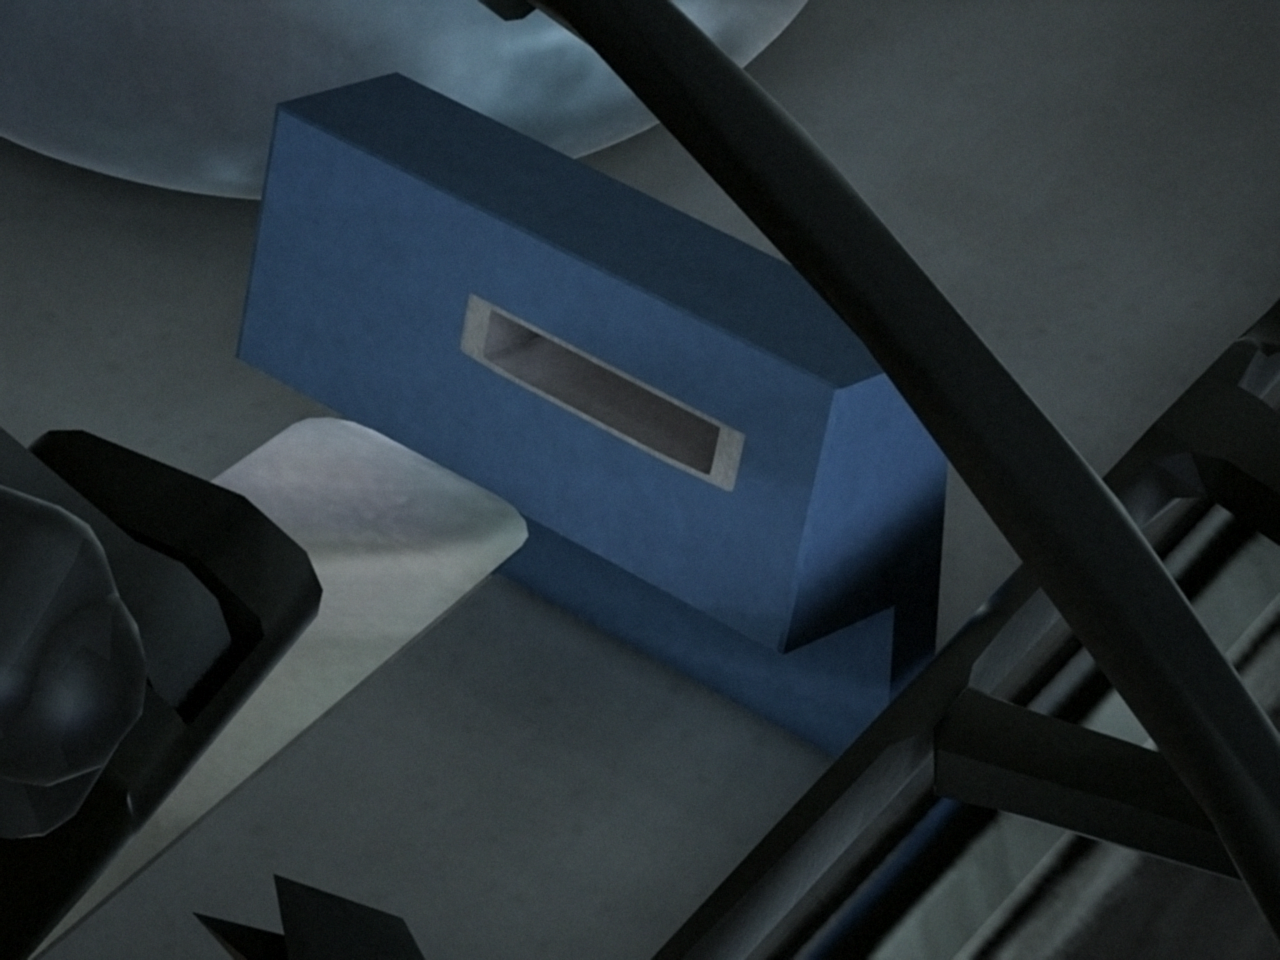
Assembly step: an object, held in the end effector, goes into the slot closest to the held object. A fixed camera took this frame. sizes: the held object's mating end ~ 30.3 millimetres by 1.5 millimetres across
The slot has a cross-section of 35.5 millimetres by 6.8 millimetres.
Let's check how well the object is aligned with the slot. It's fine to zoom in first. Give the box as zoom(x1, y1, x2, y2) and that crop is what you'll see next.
zoom(50, 110, 790, 850)
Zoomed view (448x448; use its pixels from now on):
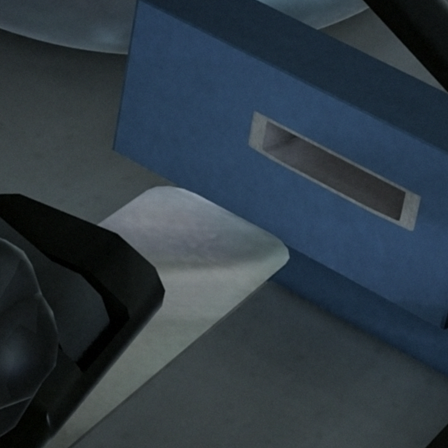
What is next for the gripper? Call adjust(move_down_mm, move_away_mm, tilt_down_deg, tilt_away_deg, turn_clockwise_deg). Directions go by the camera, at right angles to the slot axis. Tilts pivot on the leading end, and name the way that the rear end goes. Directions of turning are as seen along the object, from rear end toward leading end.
adjust(-1.6, 1.4, -11, 9, -8)
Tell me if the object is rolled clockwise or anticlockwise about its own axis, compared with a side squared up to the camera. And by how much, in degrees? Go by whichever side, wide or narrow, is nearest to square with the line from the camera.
Anticlockwise, 29°
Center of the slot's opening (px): [332, 171]
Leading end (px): [232, 216]
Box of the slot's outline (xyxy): [261, 120, 405, 223]
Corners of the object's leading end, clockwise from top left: [178, 184], [289, 242], [287, 248], [176, 189]
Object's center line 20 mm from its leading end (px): [180, 256]
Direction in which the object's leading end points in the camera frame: [0.43, -0.37, 0.82]
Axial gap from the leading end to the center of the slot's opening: 32 mm
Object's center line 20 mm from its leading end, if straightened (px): [160, 242]
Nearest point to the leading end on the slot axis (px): [224, 209]
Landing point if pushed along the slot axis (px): [340, 177]
